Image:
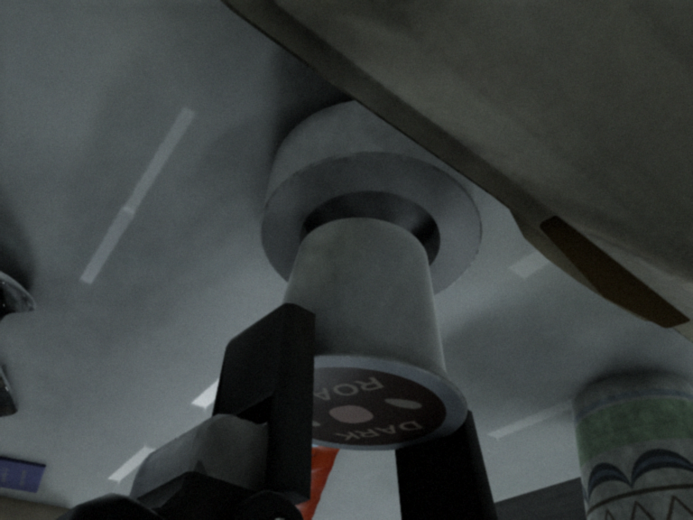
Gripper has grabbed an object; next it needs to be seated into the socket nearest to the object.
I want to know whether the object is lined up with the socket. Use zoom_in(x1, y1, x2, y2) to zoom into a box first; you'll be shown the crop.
zoom_in(210, 150, 530, 470)
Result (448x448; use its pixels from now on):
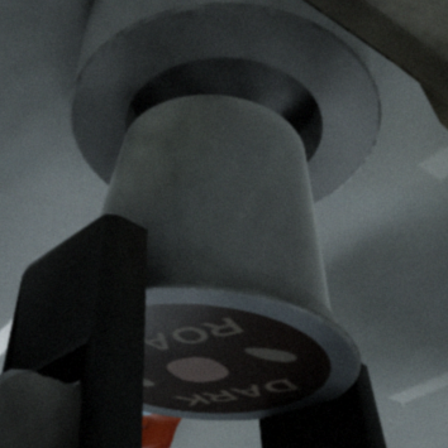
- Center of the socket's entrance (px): (223, 132)
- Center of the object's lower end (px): (213, 157)
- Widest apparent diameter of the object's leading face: 184 px
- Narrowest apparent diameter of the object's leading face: 116 px
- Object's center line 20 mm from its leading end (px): (207, 240)
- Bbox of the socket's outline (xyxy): [125, 57, 322, 194]
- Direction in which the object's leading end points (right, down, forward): [0.07, -0.76, 0.64]
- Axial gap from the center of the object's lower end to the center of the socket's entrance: 0.4 cm
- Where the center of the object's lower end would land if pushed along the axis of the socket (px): (213, 143)
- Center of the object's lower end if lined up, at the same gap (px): (223, 146)
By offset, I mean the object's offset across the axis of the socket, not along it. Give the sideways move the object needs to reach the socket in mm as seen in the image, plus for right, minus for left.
+2 mm
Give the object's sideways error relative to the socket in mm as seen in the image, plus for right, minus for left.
-2 mm
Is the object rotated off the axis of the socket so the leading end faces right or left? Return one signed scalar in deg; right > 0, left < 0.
2
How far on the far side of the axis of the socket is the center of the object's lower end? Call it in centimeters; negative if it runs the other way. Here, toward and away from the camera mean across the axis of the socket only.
0.3
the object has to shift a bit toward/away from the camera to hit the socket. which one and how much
toward, 3 mm
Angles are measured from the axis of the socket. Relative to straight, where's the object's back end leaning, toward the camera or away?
It's leaning away from the camera.
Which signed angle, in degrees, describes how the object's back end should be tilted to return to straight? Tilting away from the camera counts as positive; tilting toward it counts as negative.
-2°
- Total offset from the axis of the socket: 0.4 cm
